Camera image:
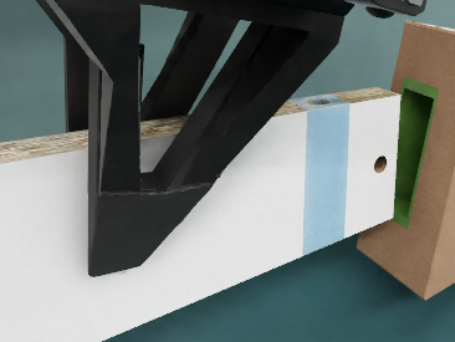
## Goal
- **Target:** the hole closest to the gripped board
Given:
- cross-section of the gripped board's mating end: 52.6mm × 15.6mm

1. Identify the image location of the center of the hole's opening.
(405, 151)
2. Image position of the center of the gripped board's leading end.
(384, 151)
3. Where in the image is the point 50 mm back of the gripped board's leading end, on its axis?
(276, 182)
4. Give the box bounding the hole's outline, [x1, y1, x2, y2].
[379, 87, 434, 218]
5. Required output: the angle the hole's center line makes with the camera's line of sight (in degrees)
40°
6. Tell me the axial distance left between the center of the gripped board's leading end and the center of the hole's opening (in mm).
13.2 mm
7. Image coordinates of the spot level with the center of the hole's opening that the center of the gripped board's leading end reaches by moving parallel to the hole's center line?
(404, 148)
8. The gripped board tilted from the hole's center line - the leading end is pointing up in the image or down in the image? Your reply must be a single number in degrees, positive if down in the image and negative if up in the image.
-5
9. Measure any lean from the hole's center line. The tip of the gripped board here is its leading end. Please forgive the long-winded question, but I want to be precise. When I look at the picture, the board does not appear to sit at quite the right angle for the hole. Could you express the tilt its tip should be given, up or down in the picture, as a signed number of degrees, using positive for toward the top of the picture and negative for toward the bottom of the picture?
-5°
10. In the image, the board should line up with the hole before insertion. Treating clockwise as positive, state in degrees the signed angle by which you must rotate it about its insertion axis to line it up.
+4°
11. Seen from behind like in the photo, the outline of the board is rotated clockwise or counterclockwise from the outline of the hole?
counterclockwise
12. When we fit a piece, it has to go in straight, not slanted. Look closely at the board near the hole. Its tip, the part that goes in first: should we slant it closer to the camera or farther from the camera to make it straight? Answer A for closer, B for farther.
B
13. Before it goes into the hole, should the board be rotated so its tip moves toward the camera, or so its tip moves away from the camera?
It should be rotated so its tip moves away from the camera.
